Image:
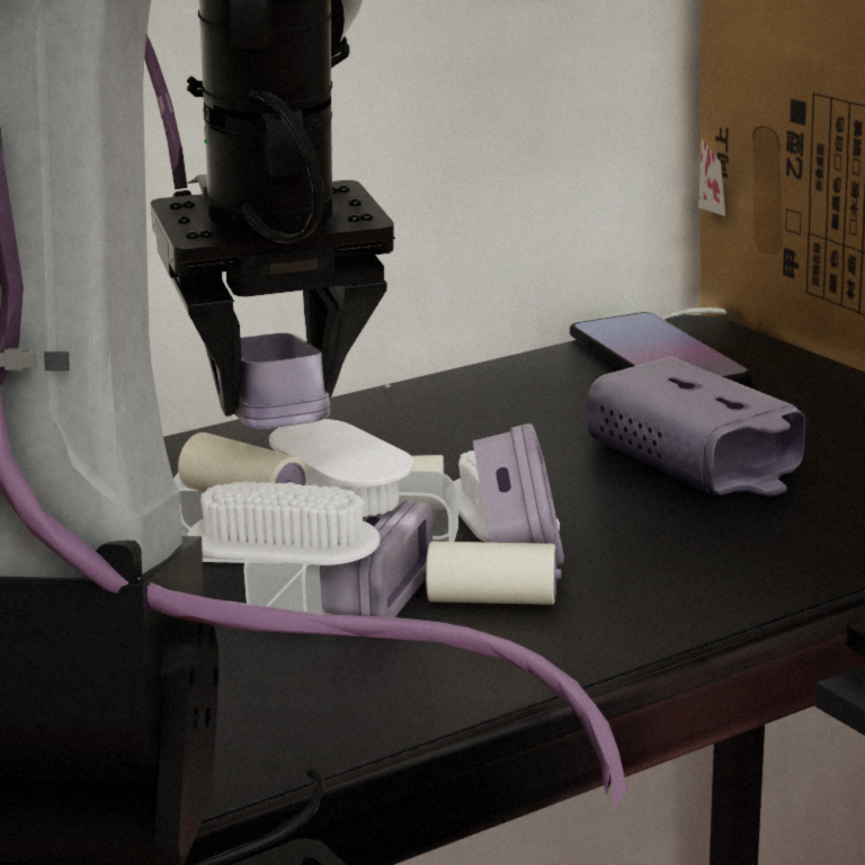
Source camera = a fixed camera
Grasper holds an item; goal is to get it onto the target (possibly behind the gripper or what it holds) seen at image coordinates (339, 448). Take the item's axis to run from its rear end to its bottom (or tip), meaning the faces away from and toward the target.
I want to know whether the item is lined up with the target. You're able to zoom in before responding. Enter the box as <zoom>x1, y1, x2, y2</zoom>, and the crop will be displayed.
<zoom>70, 90, 540, 560</zoom>
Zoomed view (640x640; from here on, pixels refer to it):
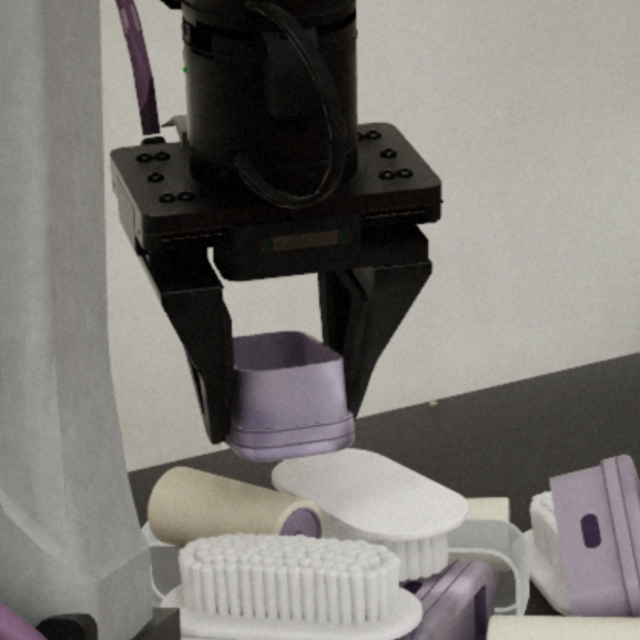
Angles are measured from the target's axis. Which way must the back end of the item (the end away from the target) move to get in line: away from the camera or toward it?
Toward it
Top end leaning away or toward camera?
away
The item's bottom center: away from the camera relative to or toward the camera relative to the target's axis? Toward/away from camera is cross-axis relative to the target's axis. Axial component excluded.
toward
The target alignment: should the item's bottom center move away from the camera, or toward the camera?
away
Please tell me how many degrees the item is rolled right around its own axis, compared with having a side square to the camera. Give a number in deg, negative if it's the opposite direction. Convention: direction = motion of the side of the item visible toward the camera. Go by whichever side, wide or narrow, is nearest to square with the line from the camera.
+12
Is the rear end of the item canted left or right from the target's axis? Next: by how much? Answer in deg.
1 degree left
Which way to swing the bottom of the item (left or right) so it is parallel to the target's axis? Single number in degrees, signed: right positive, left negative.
-1
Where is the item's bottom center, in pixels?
x=280, y=437
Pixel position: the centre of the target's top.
x=367, y=487
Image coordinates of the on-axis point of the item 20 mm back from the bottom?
x=275, y=383
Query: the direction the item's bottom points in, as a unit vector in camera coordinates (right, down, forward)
[0.07, 0.97, 0.24]
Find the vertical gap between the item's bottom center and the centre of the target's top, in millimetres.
27.0
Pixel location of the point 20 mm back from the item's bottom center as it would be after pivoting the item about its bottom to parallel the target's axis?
x=276, y=385
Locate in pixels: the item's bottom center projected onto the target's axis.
x=364, y=419
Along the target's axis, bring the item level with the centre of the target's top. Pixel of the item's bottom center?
x=285, y=506
